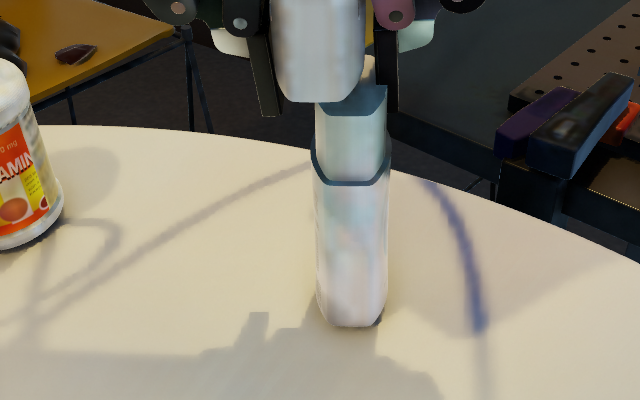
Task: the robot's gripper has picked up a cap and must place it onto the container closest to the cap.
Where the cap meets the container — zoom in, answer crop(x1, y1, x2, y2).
crop(170, 0, 380, 210)
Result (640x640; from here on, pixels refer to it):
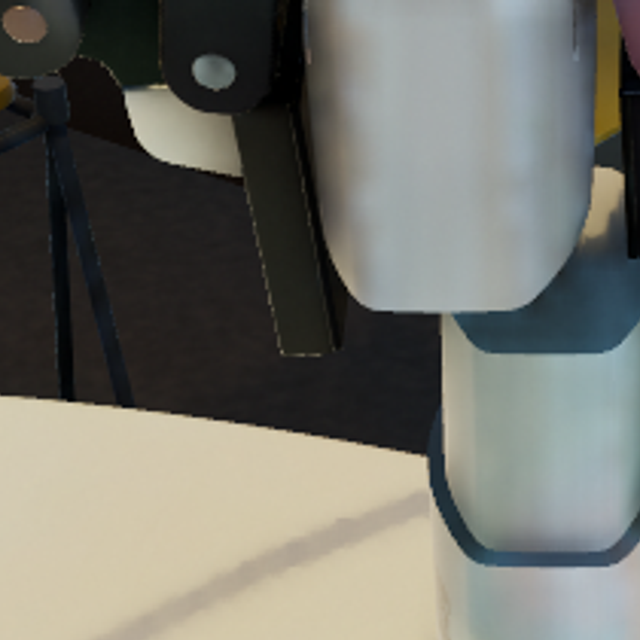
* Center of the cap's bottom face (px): (457, 192)
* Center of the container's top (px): (549, 253)
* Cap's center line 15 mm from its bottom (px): (451, 67)
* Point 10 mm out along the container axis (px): (548, 172)
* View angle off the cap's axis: 59 deg
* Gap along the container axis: 8 mm
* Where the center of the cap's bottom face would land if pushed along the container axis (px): (459, 253)
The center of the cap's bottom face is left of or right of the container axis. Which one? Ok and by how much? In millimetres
10 mm left
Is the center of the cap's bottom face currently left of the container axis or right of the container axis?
Left
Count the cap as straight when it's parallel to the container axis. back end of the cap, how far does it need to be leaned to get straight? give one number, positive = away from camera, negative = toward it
+2°
